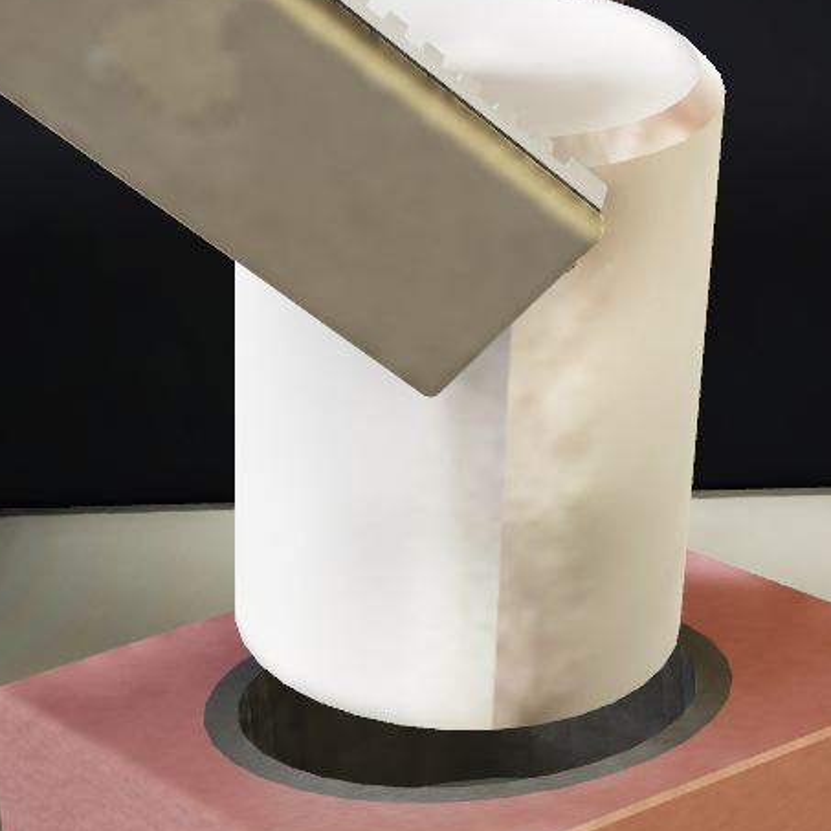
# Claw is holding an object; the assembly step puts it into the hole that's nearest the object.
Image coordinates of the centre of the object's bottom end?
(457, 619)

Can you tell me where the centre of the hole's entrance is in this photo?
(468, 690)

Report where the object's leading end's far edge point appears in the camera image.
(452, 513)

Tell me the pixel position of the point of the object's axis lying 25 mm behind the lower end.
(466, 396)

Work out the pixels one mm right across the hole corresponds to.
10.0

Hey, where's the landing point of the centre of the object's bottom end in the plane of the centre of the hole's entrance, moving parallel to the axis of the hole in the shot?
(463, 687)

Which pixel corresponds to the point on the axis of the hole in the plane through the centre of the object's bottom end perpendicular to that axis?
(462, 623)

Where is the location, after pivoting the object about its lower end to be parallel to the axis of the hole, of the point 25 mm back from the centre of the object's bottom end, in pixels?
(438, 382)

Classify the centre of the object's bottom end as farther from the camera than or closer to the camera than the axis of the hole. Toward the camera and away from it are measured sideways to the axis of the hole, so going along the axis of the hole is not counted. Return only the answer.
Farther

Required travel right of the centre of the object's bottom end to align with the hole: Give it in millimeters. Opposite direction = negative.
0.4

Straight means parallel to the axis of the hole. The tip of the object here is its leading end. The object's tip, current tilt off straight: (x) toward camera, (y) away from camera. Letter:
y

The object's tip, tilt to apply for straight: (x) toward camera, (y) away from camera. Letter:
x

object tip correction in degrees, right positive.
6
